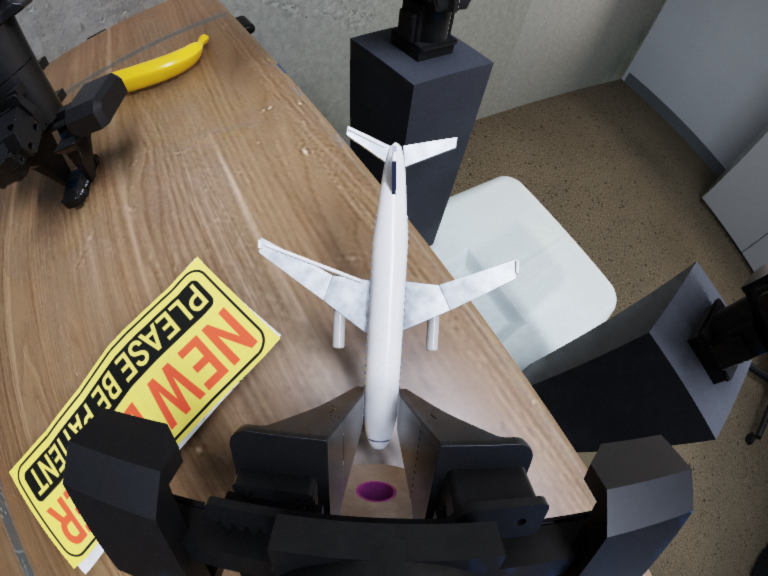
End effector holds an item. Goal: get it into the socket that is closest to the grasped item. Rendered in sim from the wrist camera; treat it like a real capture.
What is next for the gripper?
Tilt the item's tail end 3 degrees toward the camera, pivoting on its leading end. Move the item 2.8 mm away from the camera. Then slide it straight in.

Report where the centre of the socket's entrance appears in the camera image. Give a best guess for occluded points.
(376, 491)

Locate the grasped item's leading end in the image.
(378, 449)

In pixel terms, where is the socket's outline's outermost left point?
(358, 489)

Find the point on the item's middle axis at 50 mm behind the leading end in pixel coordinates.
(383, 345)

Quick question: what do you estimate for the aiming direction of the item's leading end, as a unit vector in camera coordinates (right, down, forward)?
[-0.05, 1.00, -0.03]

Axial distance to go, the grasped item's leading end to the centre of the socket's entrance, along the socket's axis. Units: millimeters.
25.8 mm

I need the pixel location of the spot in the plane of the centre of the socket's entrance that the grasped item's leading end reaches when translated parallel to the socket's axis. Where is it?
(375, 494)

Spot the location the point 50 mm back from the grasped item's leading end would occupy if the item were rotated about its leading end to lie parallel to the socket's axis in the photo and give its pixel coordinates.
(384, 346)
